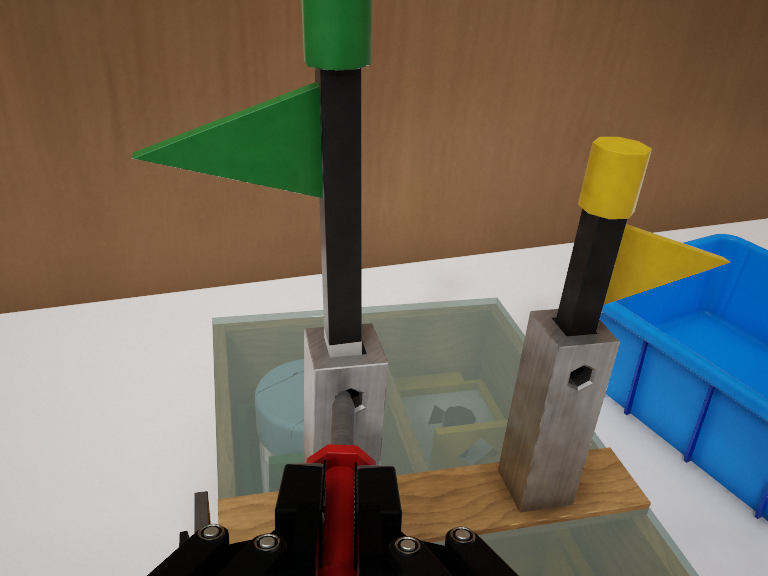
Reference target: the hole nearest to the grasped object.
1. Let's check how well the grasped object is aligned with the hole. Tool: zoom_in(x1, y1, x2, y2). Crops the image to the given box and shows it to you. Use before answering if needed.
zoom_in(280, 320, 430, 470)
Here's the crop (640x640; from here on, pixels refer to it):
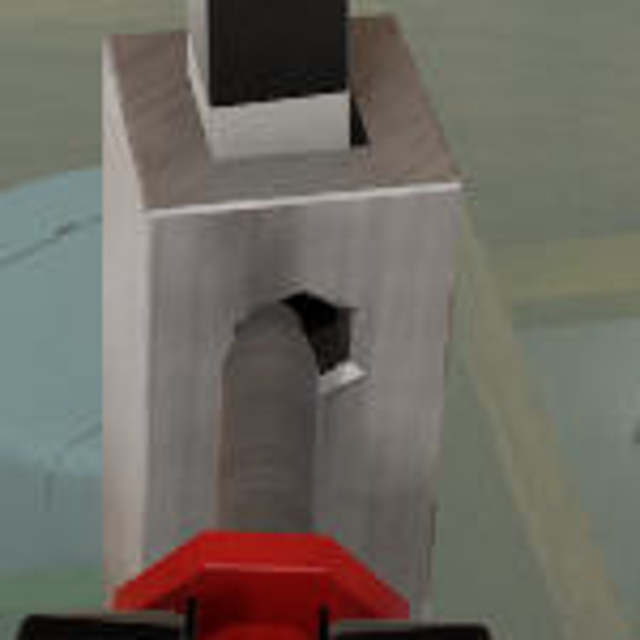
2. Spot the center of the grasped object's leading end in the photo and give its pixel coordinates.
(272, 320)
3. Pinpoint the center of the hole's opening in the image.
(299, 348)
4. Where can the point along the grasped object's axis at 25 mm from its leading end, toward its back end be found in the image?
(260, 610)
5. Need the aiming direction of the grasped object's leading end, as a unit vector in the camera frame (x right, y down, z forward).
[-0.03, -0.51, 0.86]
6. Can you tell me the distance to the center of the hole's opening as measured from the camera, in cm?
18.6 cm
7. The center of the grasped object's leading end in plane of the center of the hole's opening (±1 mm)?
Yes
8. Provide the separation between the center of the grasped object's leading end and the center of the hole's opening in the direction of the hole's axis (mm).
1 mm
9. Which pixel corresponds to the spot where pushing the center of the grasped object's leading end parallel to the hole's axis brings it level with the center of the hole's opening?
(269, 311)
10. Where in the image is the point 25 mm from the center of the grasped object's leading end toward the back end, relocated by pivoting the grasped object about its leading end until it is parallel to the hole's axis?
(353, 604)
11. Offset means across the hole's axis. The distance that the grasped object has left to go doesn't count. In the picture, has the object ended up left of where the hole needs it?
Yes
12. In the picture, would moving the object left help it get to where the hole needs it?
No
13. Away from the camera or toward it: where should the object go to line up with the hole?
Away from it
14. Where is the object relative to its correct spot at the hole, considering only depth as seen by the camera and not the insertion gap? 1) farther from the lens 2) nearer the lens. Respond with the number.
2
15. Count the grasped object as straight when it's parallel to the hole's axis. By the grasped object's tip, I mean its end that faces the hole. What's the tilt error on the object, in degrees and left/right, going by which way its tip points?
11.5° right
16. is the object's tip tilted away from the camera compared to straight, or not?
yes
